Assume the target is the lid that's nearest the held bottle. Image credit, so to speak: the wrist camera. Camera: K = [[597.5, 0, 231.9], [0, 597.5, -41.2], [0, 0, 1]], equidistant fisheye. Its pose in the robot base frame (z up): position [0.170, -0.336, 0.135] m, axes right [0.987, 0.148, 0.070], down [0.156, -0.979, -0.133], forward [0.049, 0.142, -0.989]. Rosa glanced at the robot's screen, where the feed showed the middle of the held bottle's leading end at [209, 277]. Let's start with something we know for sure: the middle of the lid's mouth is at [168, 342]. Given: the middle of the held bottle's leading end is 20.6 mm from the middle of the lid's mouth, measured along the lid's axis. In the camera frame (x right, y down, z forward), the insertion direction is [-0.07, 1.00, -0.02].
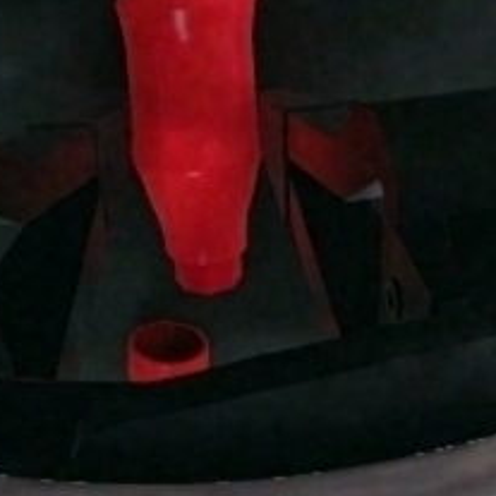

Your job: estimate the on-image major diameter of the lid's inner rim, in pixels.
68 px
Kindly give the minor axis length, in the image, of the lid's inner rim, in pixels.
37 px
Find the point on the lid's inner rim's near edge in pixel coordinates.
[166, 361]
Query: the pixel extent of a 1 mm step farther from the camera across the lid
2.2
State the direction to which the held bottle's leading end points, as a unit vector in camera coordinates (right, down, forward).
[0.07, 1.00, 0.01]
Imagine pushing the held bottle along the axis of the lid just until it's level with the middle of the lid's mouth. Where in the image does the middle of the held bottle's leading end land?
[204, 343]
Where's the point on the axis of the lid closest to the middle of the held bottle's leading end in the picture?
[171, 276]
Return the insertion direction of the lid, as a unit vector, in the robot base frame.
[0.08, -0.99, -0.12]
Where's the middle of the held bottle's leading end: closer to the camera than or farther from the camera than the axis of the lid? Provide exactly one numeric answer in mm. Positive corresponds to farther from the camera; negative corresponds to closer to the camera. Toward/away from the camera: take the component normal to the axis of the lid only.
0.6
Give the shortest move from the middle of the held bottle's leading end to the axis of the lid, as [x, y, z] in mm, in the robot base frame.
[-8.9, -0.8, 0.3]
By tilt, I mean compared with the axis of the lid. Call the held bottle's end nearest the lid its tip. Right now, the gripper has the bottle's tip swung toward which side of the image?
Right
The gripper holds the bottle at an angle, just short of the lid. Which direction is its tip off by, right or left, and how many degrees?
Right, 8.0 degrees
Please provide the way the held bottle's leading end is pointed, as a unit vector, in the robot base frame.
[0.22, -0.97, -0.13]
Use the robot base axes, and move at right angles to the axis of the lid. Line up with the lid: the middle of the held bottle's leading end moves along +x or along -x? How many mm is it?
-x, 8.9 mm
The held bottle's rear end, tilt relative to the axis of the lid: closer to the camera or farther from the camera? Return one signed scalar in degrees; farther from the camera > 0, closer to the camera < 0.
-1.0
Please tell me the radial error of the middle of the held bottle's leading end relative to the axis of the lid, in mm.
9.0 mm
